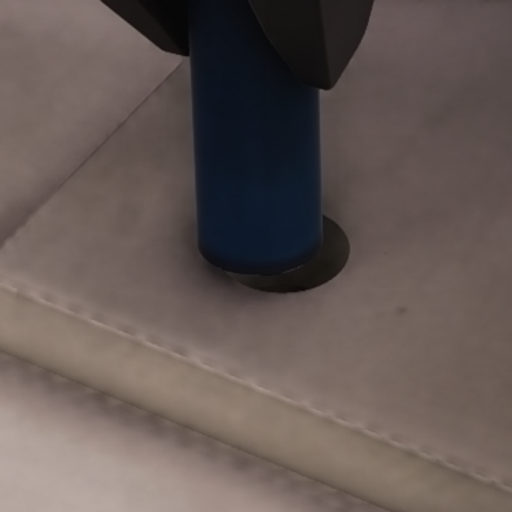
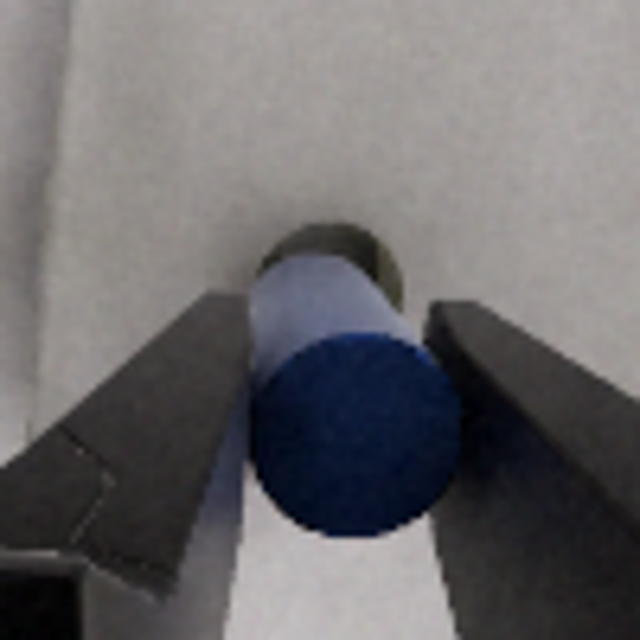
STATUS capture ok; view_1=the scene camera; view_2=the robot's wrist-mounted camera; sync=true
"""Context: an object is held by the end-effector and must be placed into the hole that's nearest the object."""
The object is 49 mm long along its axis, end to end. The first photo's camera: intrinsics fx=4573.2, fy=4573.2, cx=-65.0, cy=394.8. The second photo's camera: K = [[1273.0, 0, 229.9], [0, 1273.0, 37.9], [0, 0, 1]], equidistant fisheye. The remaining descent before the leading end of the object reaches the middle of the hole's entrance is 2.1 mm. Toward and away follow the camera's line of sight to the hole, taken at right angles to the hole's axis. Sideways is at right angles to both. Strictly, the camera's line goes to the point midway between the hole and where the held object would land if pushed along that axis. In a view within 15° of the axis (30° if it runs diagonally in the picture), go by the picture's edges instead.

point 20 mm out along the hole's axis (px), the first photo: [281, 127]
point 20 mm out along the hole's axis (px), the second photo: [360, 351]
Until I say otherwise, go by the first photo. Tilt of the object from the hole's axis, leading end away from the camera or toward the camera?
toward
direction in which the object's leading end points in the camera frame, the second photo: [0.00, 0.05, 1.00]
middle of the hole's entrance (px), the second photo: [328, 296]
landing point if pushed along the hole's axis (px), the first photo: [260, 256]
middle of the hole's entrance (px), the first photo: [283, 248]
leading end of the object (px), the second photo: [312, 323]
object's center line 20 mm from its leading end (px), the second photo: [327, 360]
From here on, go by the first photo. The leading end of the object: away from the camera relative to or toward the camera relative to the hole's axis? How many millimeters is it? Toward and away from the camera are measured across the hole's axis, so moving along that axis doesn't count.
toward, 1 mm
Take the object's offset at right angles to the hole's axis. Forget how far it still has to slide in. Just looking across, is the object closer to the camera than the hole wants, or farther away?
closer
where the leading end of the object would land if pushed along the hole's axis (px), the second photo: [310, 318]
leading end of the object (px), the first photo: [260, 244]
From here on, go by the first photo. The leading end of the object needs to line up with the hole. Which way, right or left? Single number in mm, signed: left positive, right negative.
-3
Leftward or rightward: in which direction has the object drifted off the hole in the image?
Leftward
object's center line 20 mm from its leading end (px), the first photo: [255, 109]
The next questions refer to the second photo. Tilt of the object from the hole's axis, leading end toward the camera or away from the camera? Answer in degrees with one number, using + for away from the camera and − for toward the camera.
8.2
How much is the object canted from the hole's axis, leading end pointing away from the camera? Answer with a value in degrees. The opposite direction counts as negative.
8.2
